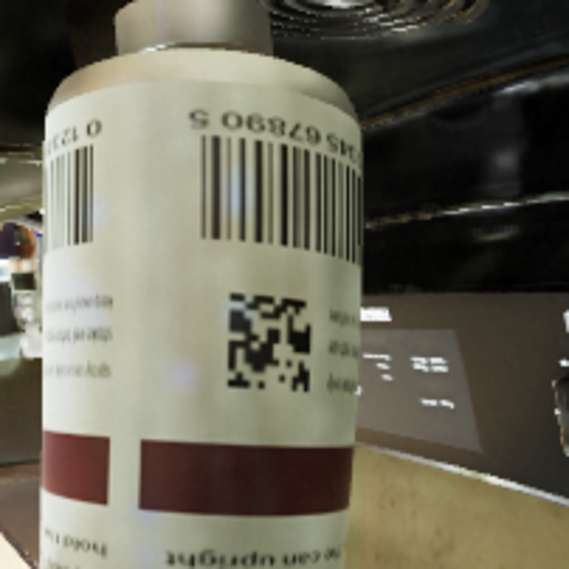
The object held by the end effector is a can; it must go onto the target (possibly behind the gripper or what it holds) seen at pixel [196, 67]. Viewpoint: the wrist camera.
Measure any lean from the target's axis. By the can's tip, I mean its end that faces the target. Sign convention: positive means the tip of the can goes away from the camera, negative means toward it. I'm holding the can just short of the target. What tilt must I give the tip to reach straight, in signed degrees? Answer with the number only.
-3
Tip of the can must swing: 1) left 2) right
1
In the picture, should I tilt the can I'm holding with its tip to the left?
Yes
